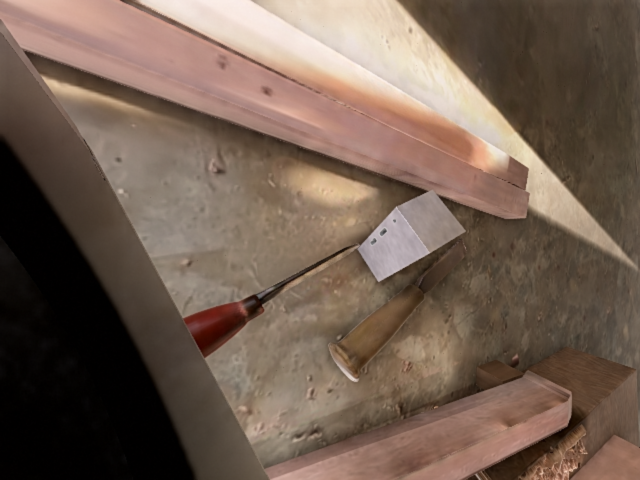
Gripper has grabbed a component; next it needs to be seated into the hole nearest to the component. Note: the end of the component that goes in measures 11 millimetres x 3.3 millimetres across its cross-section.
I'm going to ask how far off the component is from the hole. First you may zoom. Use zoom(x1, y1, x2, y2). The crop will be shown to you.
zoom(310, 180, 410, 280)
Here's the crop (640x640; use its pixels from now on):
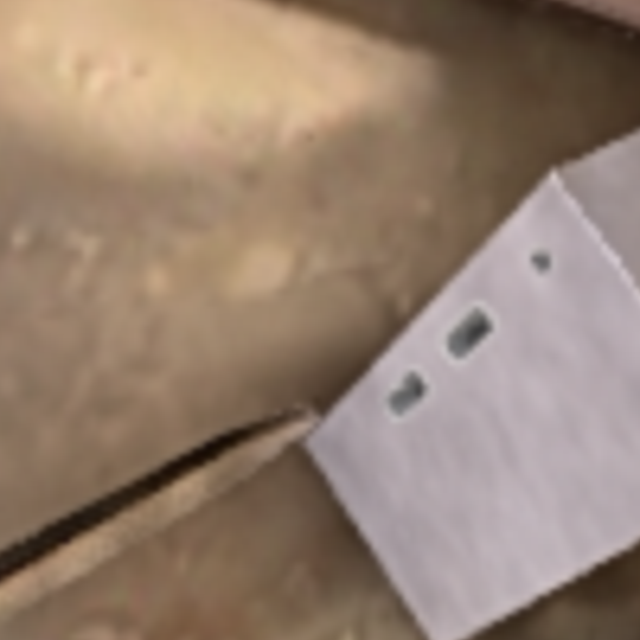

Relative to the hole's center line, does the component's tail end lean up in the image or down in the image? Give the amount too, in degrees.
1 degree down

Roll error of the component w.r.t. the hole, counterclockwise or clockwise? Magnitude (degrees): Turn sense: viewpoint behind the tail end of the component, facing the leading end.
Hard to tell from this view: probably between 8 degrees counterclockwise and 39 degrees counterclockwise. A closer look or another angle would help.

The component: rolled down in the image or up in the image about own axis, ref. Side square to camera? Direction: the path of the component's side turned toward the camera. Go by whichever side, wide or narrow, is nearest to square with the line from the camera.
Up

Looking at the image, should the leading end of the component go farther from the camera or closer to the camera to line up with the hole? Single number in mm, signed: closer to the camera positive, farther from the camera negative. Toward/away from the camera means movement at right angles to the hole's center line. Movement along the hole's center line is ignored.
-0.1
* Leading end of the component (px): (315, 412)
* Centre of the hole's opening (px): (467, 334)
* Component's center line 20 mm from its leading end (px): (187, 481)
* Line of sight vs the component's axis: 62 degrees
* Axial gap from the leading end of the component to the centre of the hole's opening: 25.8 mm
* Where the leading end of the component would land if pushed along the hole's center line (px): (468, 334)
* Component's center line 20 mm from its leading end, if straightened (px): (186, 477)
